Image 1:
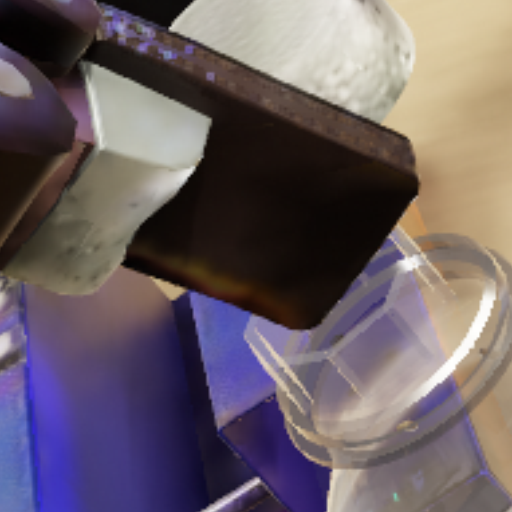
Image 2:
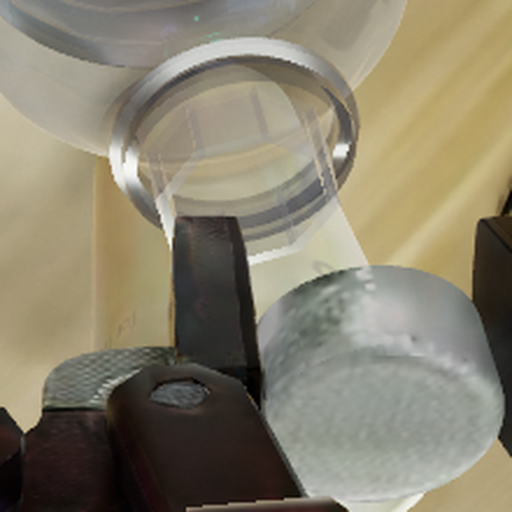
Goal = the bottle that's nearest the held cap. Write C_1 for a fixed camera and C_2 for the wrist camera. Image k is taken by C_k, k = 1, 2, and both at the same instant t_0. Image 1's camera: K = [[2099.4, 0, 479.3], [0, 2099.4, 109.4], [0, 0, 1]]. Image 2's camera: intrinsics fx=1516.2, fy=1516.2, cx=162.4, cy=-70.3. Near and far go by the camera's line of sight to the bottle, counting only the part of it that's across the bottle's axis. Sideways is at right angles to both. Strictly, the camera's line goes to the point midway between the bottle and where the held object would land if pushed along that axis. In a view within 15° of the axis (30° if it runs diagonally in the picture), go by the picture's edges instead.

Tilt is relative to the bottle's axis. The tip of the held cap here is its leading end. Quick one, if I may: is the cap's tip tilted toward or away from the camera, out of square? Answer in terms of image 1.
Away

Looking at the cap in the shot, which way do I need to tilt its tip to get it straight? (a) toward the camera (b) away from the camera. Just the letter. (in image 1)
a

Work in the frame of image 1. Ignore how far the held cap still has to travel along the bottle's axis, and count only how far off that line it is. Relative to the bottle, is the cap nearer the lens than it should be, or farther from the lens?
Farther

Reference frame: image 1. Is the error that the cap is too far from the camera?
Yes

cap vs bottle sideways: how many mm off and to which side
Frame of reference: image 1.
10.4 mm, right
